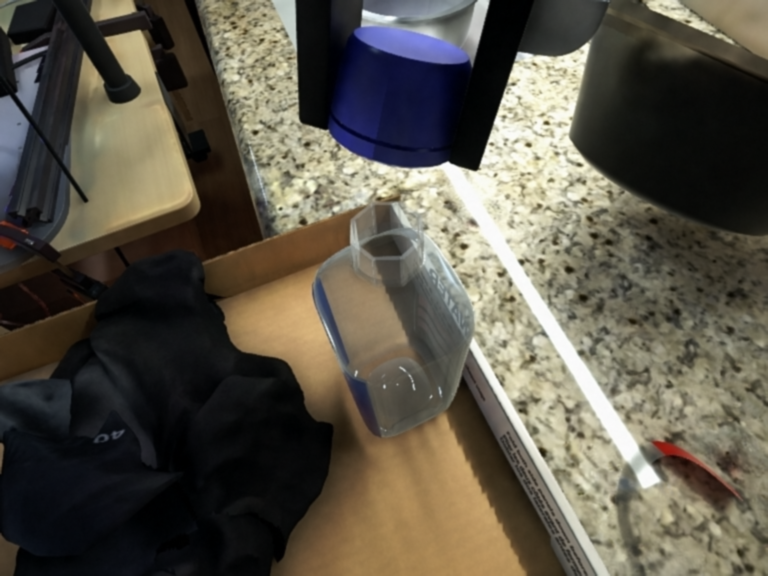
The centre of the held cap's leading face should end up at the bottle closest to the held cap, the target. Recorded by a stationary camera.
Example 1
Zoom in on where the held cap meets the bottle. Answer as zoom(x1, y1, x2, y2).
zoom(170, 0, 520, 350)
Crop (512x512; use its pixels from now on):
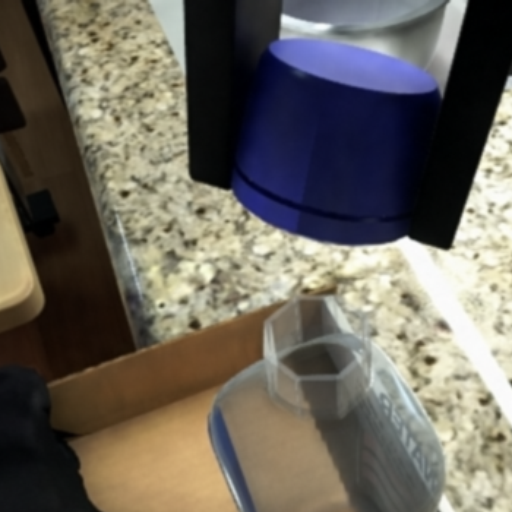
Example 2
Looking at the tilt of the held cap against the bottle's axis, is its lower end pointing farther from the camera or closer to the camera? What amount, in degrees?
18 degrees closer
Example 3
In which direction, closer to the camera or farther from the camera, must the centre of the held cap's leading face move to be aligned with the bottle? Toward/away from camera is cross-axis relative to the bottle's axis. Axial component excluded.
Farther
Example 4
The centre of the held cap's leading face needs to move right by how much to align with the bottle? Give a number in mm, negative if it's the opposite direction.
-3
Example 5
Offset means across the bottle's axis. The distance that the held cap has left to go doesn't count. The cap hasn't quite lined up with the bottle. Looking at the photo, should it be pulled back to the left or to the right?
It should be pulled back to the left.
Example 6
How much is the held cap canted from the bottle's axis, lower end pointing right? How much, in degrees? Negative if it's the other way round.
-14
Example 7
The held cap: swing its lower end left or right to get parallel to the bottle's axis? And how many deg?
14 degrees right
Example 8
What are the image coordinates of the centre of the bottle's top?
(317, 335)
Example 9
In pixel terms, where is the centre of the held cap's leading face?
(325, 205)
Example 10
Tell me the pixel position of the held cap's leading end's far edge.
(316, 168)
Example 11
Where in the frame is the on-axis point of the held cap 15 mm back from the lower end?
(345, 111)
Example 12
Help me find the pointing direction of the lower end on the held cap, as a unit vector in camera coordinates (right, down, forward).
[-0.19, 0.74, 0.65]
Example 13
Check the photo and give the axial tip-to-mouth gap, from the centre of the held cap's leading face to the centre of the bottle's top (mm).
42
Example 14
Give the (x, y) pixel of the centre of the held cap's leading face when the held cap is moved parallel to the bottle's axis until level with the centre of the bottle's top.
(331, 352)
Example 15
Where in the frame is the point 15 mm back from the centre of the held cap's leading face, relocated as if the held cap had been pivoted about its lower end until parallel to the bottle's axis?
(322, 124)
